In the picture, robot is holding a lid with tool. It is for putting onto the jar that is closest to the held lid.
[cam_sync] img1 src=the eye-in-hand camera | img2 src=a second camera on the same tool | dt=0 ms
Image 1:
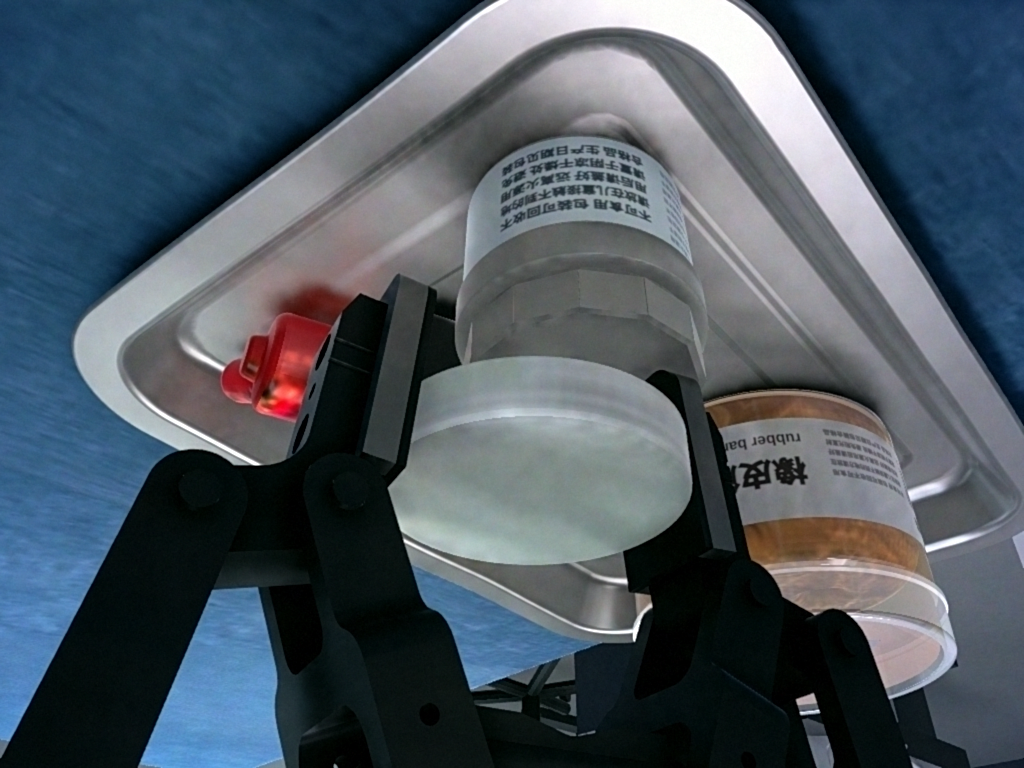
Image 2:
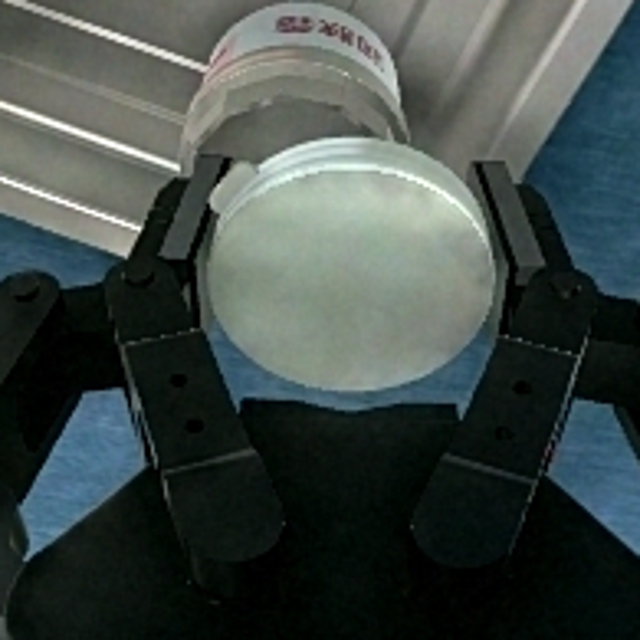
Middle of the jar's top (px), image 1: [583, 387]
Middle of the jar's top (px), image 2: [290, 194]
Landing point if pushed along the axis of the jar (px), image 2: [351, 202]
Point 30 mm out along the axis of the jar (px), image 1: [591, 529]
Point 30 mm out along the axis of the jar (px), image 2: [281, 289]
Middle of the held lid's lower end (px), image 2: [351, 255]
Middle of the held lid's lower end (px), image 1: [531, 446]
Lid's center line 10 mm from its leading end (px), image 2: [350, 288]
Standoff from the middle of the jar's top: 18 mm
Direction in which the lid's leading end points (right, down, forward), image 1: [0.01, -0.82, 0.58]
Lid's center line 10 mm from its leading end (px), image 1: [532, 497]
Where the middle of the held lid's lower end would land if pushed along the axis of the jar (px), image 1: [530, 363]
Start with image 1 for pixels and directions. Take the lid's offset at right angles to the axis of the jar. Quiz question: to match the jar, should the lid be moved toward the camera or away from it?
Away from it
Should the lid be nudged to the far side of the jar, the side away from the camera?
Yes
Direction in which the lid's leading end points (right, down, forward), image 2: [0.07, -0.50, 0.86]
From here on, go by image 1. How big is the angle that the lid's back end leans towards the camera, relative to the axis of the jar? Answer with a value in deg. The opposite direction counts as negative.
-1
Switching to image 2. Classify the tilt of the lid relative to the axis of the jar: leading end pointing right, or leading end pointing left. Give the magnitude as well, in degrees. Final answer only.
0°
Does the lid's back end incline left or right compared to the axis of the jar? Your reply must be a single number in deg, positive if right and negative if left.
0
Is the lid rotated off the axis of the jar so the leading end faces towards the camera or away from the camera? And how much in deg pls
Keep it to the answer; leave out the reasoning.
1° away
